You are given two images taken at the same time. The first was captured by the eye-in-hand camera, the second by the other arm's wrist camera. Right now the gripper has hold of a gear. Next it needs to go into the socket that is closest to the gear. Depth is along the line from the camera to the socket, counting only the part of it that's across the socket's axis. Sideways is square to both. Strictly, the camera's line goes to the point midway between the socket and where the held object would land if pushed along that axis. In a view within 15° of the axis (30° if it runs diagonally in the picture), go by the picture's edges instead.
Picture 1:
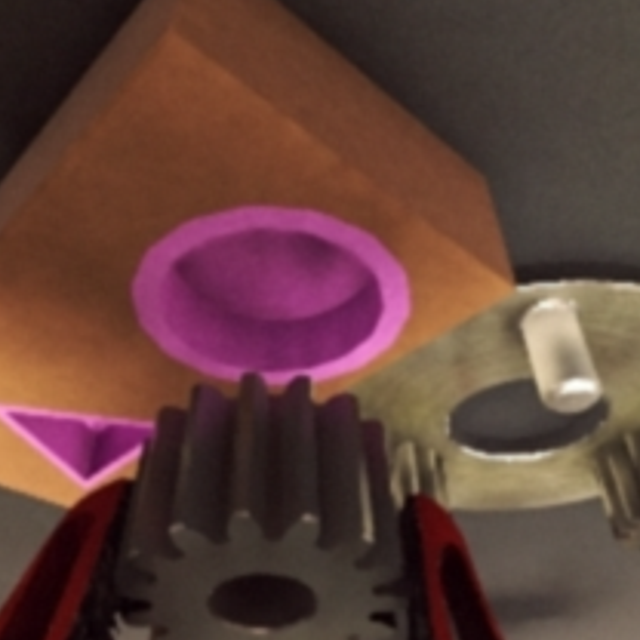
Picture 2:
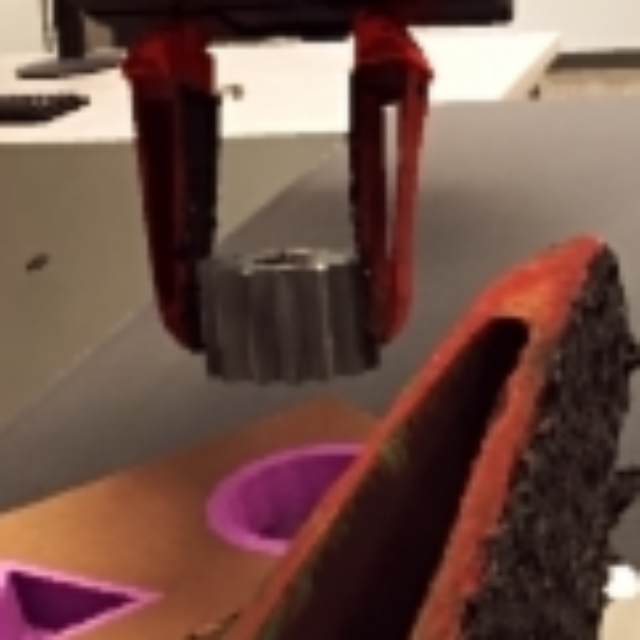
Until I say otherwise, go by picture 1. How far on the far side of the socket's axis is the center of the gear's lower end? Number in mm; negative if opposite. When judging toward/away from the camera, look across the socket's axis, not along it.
-0.2
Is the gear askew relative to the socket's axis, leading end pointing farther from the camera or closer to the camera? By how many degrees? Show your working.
If it were straight, the gear would be seen about 63° from end-on
It's seen about 51° from end-on
Its rear end leans 63 - 51 = 12° closer to the camera, so its leading end points farther from the camera
So: Farther, 12°
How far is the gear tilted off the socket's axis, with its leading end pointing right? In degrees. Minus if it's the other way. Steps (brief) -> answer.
Leading end at (267,458)
20 mm back along its center line: (263,568)
If it were straight, that would be at (262,580)
The difference has a component of 1.1 px right
At about 6.68 px/mm, that's 1.1 / 6.68 = 0.2 mm
Its rear end leans asin(0.2 / 20) = 1° that way, so its leading end points left
So: -1
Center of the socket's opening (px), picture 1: (271,308)
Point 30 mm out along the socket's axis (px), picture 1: (265,441)
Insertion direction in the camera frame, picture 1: [0.01, -0.71, 0.70]
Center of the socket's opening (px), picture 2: (317,494)
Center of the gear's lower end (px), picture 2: (293,367)
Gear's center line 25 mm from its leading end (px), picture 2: (284,260)
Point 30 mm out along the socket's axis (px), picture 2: (294,380)
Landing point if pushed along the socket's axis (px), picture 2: (319,494)
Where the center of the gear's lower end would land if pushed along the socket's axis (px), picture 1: (273,308)
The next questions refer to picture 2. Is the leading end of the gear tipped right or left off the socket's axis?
Left
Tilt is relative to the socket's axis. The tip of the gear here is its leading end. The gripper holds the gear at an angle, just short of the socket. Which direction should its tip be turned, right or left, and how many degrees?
Right, 5 degrees
